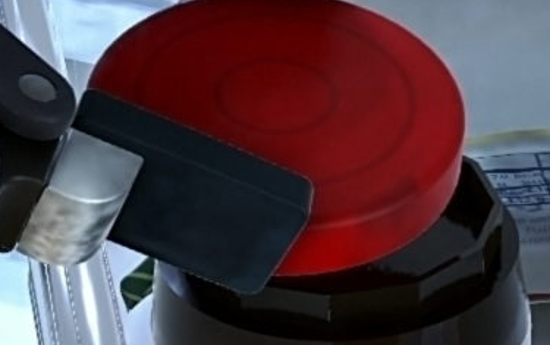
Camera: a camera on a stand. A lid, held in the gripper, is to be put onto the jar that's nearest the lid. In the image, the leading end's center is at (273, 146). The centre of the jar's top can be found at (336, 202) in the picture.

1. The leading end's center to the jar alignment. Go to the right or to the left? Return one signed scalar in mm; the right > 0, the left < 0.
10.5
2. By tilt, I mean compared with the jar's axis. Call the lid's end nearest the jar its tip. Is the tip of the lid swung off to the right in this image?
No.
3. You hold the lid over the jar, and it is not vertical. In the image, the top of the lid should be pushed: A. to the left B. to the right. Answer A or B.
A
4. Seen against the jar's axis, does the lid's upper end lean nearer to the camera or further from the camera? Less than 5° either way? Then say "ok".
Nearer
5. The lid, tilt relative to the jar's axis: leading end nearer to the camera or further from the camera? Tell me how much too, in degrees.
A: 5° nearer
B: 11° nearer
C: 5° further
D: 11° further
D
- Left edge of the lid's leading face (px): (84, 140)
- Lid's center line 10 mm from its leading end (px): (275, 99)
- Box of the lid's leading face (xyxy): [85, 35, 460, 277]
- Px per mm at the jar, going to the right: 5.7
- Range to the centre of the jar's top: 28.9 cm
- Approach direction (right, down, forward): [0.04, 0.85, 0.52]
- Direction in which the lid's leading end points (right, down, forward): [-0.06, 0.74, 0.67]
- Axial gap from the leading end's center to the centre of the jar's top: 11.7 mm
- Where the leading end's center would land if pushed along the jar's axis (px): (276, 204)
